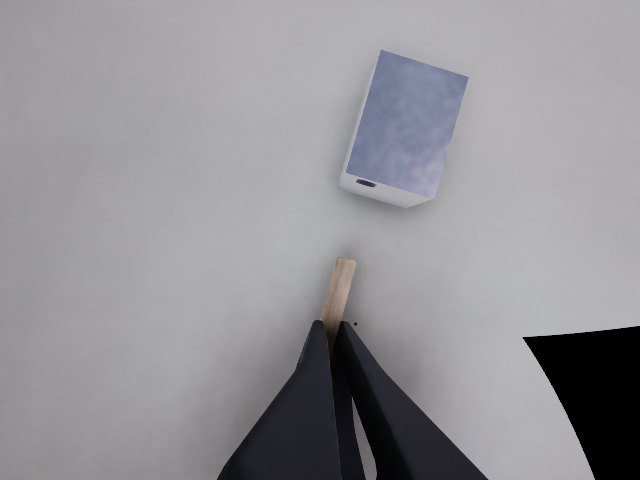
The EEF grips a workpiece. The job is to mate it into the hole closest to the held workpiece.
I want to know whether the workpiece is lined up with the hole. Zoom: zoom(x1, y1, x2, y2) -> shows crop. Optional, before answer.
zoom(220, 120, 440, 340)
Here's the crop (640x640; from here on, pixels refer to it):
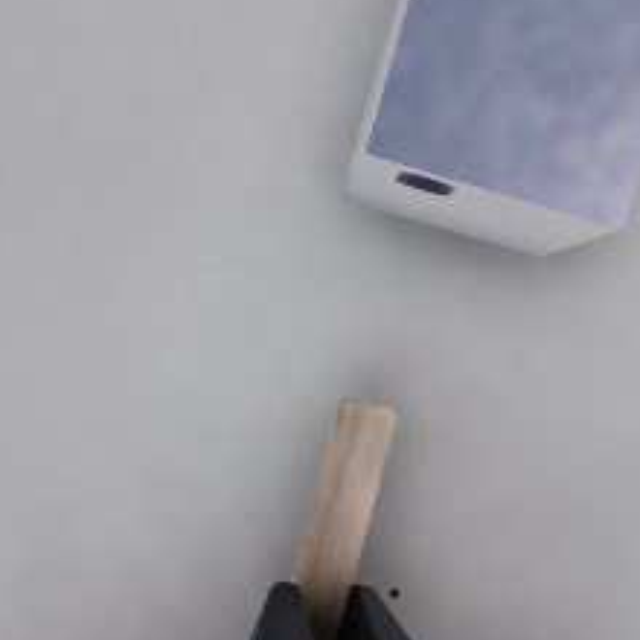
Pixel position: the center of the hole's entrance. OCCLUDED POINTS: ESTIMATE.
[425, 184]
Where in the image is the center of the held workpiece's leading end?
[369, 403]
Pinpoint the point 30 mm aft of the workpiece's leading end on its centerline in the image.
[311, 620]
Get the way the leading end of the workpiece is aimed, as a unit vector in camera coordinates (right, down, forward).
[0.26, -0.96, 0.03]
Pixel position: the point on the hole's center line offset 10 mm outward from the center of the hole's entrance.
[405, 254]
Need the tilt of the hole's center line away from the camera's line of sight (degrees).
77 deg
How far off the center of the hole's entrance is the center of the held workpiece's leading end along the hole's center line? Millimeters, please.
31 mm
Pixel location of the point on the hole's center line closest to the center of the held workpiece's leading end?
[363, 401]
